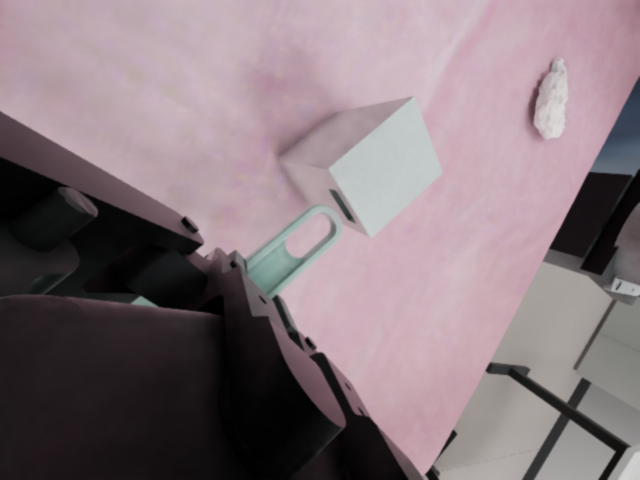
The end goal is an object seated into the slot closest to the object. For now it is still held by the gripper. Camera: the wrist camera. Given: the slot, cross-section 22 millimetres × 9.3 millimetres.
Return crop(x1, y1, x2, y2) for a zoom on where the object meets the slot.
crop(190, 130, 390, 330)
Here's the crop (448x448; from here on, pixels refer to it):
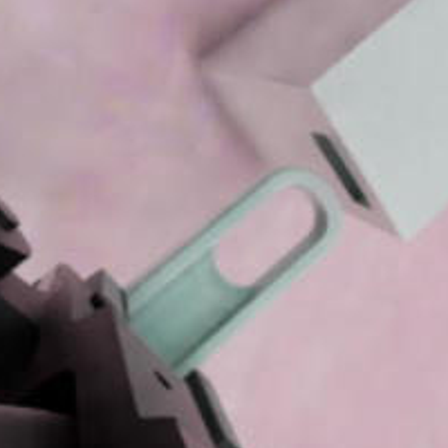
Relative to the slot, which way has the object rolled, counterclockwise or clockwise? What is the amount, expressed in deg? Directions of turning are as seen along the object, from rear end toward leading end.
12 deg counterclockwise
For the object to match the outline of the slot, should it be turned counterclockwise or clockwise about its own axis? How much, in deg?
12 deg clockwise
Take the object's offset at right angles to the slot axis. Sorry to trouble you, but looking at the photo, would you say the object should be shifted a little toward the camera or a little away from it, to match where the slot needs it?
away
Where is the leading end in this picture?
[325, 185]
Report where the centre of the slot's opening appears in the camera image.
[341, 171]
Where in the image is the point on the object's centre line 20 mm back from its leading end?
[254, 246]
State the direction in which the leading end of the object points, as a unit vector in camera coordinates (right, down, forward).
[0.75, -0.65, 0.12]
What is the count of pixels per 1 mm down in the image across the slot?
4.4
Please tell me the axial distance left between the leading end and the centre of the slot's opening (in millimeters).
6.8
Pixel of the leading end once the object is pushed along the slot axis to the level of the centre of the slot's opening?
[348, 165]
